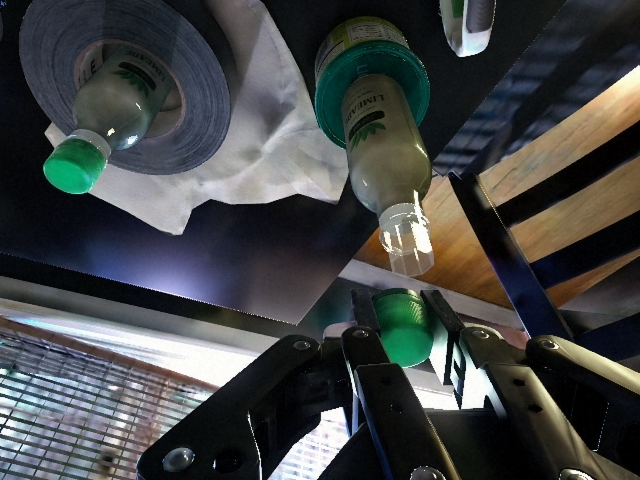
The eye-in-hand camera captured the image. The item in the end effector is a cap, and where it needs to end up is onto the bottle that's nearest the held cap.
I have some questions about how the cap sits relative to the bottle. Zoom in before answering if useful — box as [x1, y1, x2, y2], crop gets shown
[290, 240, 490, 440]
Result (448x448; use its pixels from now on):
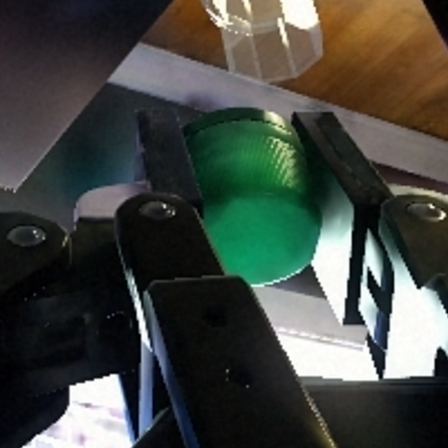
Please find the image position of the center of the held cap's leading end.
[234, 155]
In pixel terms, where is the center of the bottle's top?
[274, 52]
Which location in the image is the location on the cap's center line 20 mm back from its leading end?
[251, 239]
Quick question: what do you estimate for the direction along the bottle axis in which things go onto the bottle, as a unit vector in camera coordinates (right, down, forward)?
[-0.02, -0.71, 0.70]
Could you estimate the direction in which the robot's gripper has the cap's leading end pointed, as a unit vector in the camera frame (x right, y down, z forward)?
[0.01, -0.57, 0.82]
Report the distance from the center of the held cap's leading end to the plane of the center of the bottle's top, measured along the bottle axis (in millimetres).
22.9 mm
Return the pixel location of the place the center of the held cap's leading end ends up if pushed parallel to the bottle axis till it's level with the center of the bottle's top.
[217, 63]
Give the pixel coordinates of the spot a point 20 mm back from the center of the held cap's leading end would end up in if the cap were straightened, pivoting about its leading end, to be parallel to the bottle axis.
[252, 252]
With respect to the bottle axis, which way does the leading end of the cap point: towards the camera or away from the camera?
away
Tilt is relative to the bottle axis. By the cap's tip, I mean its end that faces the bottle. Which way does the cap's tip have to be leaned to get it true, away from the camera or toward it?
Toward
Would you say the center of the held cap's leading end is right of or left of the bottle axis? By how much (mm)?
left, 11.9 mm
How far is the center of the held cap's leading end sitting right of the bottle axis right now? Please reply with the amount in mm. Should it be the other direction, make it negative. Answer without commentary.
-11.9
